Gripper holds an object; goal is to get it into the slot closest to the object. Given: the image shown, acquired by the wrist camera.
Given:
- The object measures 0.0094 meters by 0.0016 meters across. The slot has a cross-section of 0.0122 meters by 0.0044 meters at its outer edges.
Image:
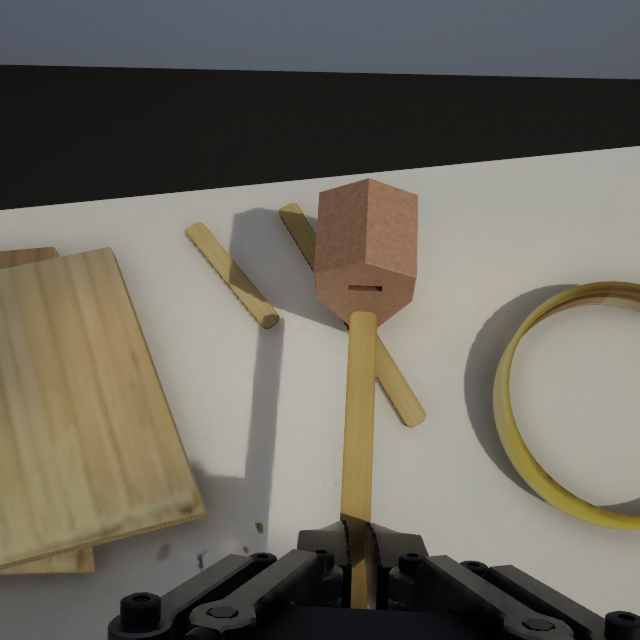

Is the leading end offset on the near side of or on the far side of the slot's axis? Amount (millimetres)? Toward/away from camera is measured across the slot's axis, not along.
5 mm to the near side
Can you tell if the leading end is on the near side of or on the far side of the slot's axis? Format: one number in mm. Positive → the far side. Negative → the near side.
-5
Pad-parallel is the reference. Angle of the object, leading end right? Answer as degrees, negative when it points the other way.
1
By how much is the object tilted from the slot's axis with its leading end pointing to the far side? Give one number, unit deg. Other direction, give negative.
0
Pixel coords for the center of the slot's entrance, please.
(364, 288)
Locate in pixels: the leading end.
(363, 312)
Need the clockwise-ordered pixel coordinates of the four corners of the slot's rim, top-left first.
(347, 285), (382, 286), (381, 291), (347, 290)
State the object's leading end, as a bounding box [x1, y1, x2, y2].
[350, 311, 376, 314]
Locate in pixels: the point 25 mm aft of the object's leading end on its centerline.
(360, 382)
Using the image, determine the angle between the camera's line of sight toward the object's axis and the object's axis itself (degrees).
68
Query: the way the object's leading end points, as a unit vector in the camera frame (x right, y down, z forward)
[0.06, -0.93, 0.37]
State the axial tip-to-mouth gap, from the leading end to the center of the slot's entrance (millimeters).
12
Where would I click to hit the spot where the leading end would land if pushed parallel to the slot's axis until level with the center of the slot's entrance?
(365, 282)
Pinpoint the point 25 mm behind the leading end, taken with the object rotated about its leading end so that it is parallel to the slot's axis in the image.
(360, 382)
